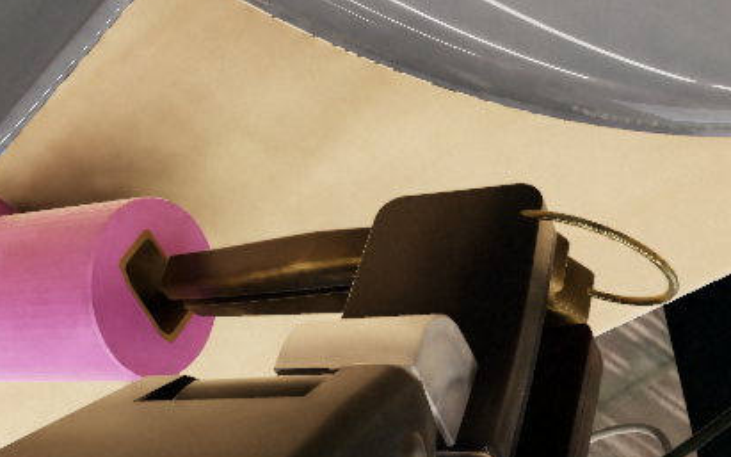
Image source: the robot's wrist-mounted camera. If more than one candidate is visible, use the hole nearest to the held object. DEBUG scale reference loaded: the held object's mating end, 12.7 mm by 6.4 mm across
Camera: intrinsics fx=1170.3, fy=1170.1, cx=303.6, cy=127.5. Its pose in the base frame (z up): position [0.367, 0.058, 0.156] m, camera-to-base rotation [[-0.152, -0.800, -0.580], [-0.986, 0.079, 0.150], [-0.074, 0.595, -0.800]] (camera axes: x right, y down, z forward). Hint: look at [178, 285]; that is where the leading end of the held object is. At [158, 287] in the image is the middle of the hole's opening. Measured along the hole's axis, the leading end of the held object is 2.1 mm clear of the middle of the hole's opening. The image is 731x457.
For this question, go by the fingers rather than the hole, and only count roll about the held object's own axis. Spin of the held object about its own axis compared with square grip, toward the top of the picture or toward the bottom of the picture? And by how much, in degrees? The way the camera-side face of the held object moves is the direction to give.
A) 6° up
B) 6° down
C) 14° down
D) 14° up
C

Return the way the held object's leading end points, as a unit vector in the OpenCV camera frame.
[-0.79, 0.12, 0.60]

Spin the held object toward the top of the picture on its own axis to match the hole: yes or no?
yes

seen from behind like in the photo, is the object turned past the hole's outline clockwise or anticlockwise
anticlockwise

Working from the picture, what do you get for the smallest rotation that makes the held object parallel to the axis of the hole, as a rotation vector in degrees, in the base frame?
[1, 0, 0]

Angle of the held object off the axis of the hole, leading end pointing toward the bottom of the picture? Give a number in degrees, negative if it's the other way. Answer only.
-1

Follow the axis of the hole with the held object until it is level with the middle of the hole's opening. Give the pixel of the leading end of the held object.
[168, 286]

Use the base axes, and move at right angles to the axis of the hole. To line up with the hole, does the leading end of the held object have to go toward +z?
yes

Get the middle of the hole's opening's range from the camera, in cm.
18.5 cm

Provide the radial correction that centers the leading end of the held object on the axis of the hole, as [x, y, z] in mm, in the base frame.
[1.3, 1.1, 1.6]

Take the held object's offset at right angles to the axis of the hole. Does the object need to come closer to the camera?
Yes.

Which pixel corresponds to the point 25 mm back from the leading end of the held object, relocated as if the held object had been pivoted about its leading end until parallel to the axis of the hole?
[306, 276]
